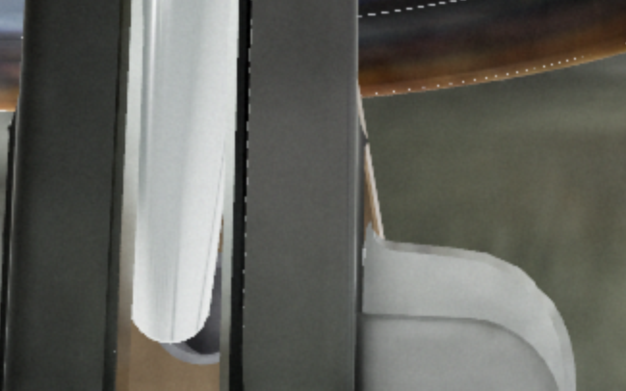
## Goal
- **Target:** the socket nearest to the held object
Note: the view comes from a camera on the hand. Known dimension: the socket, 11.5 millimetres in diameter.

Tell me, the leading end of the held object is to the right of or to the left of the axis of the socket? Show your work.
Leading end at (169, 301), socket at (201, 306)
Gap along the axis ≈ 8.3 mm
Pushed straight in, it lands at (178, 304)
Its miss has a component of 23.2 px to the left
Scale that way ≈ 8.05 px/mm
Offset = 23.2 / 8.05 = 2.9 mm
Answer: Left

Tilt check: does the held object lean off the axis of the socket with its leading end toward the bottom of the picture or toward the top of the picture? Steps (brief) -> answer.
Leading end at (169, 301)
50 mm back along its center line: (175, 188)
If it were straight, that would be at (97, 276)
The difference has a component of 87.7 px toward the top of the picture
At about 10.65 px/mm, that's 87.7 / 10.65 = 8.2 mm
Its rear end leans asin(8.2 / 50) = 9° that way, so its leading end points toward the bottom of the picture
Answer: Down

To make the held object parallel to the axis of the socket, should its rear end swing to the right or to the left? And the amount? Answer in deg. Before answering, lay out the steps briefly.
Leading end at (169, 301)
50 mm back along its center line: (175, 188)
If it were straight, that would be at (97, 276)
The difference has a component of 76.9 px to the right
At about 10.29 px/mm, that's 76.9 / 10.29 = 7.5 mm
Its rear end leans asin(7.5 / 50) = 9° that way, so its leading end points to the left
Answer: Left, 9 deg

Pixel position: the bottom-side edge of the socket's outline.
(202, 355)

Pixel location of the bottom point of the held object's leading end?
(170, 343)

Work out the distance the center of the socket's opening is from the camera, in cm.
24.8 cm
